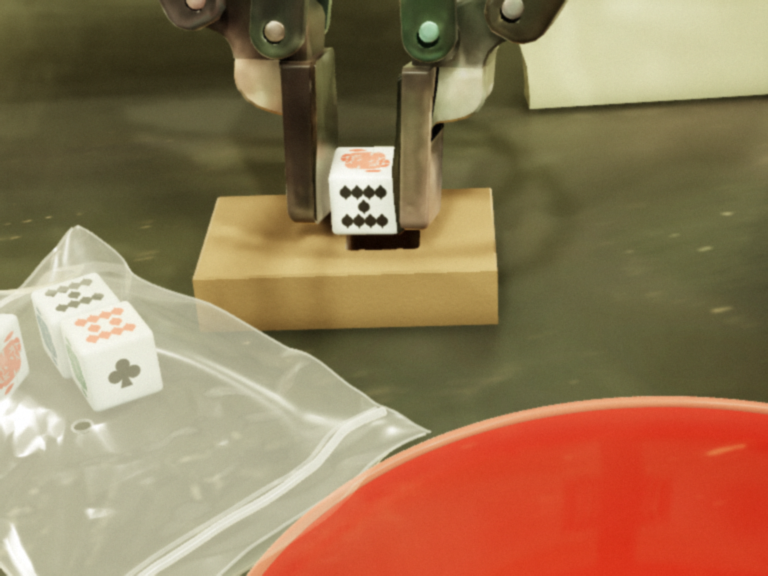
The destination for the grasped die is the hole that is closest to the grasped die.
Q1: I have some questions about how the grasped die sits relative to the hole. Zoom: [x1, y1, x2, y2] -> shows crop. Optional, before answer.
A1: [260, 130, 440, 310]
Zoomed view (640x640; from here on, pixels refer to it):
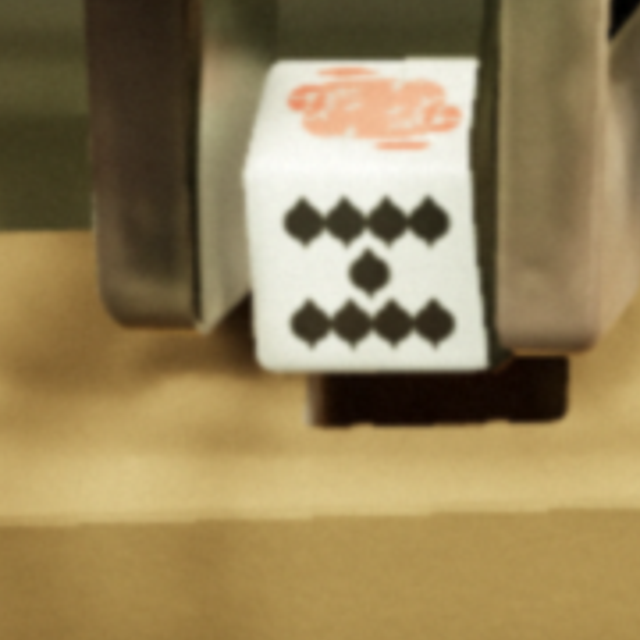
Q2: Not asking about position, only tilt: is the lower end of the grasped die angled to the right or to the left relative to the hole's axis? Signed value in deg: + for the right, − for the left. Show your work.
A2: Lower end at (386, 318)
10 mm back along its center line: (376, 186)
If it were straight, that would be at (376, 185)
The difference has a component of 0.3 px to the left
At about 15.13 px/mm, that's 0.3 / 15.13 = 0.0 mm
Its top leans asin(0.0 / 10) = 0° that way
So: 0
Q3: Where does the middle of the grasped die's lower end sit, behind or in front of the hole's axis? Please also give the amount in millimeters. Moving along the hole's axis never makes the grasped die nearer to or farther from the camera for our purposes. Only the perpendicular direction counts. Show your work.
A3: Lower end at (386, 318), hole at (438, 362)
Gap along the axis ≈ 0.8 mm
Pushed straight in, it lands at (386, 329)
Its miss has a component of 36.1 px away from the viewer
Scale that way ≈ 7.09 px/mm
Offset = 36.1 / 7.09 = 5.1 mm
So: Behind, 5.1 mm
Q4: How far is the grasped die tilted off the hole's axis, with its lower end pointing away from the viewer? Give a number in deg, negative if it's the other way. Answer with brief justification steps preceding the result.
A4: If it were straight, the grasped die would be seen about 62° from end-on
It's seen about 61° from end-on
Its top leans 62 - 61 = 1° toward the viewer, so its lower end points away from the viewer
So: 1
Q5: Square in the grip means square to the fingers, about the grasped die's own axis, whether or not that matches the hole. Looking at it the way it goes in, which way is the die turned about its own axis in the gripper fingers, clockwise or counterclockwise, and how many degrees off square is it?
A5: 8° counterclockwise
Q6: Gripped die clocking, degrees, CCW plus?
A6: +8°
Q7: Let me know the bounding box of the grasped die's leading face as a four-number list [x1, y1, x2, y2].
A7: [255, 259, 511, 380]
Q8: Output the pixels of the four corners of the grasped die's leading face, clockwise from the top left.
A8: (281, 262), (511, 259), (495, 377), (255, 380)
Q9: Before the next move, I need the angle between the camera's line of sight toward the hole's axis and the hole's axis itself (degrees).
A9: 62°
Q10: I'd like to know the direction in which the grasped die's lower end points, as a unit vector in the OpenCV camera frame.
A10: [0.06, 0.85, 0.53]
